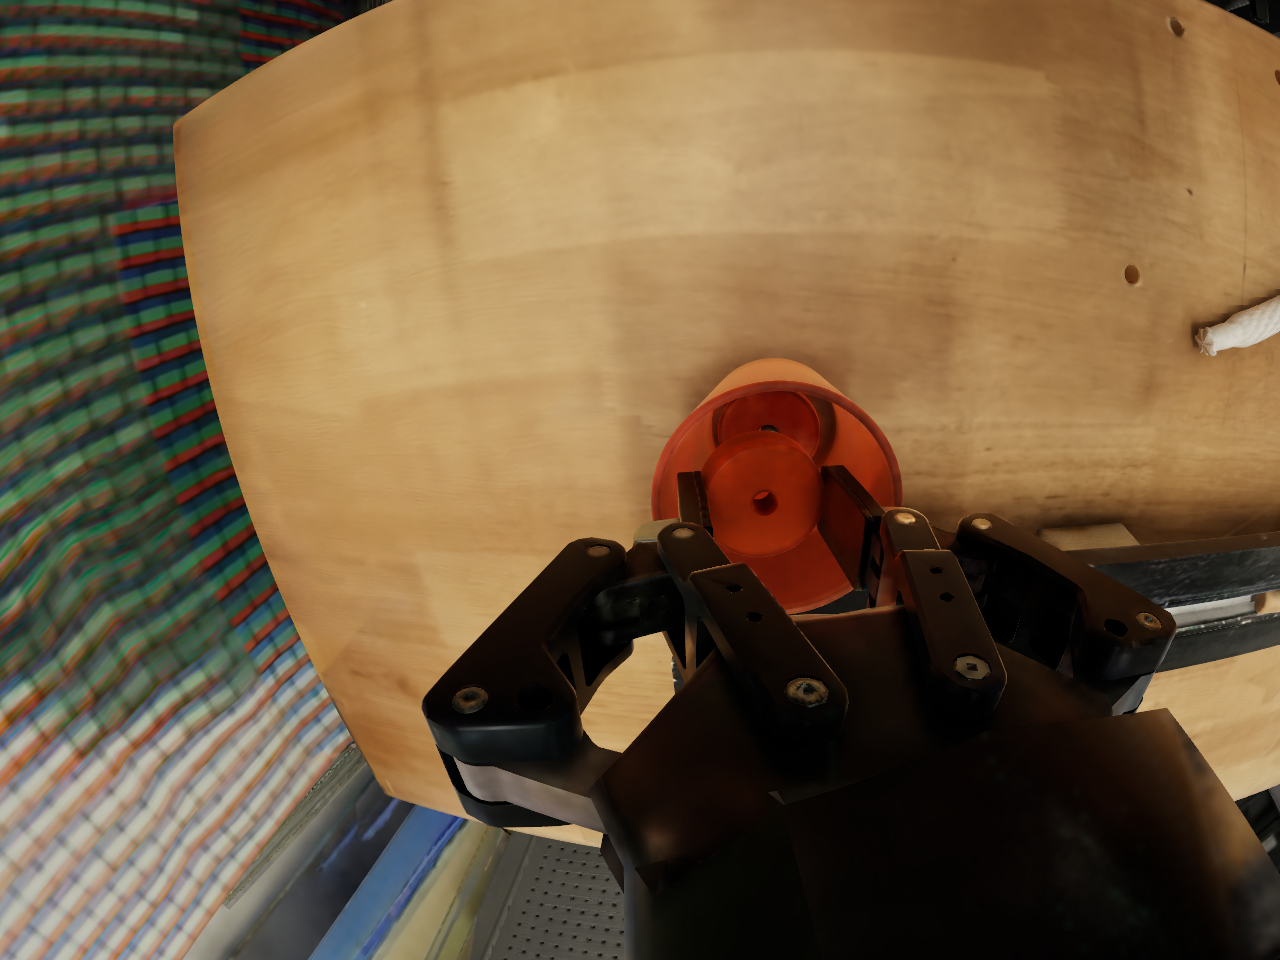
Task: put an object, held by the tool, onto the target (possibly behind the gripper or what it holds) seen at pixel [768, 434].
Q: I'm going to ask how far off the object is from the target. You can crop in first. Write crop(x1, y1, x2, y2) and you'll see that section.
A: crop(610, 290, 900, 580)
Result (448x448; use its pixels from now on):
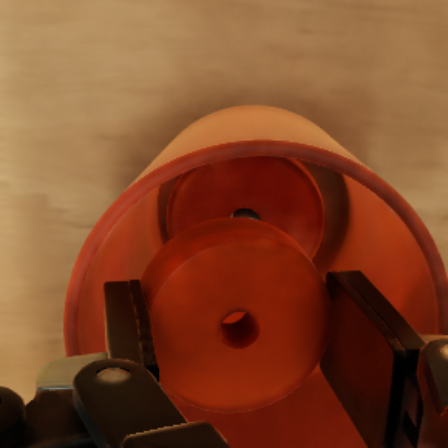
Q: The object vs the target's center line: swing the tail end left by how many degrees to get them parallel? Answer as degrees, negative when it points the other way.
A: 12
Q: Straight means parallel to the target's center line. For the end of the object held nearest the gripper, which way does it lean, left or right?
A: right
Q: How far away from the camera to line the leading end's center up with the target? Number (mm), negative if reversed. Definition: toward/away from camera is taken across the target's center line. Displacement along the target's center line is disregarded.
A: -4.3
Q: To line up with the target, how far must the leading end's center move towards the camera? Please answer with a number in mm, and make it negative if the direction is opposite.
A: 4.3
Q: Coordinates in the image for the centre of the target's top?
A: (245, 223)
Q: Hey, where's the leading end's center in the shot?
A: (228, 306)
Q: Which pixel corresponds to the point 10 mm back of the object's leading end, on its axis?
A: (238, 327)
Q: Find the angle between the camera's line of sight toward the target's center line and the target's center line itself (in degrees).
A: 20
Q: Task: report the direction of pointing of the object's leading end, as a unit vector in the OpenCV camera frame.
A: [0.00, -0.38, 0.93]
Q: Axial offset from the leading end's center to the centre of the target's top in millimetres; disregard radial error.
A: 37.0 mm
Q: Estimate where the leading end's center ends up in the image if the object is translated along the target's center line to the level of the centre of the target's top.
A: (232, 239)
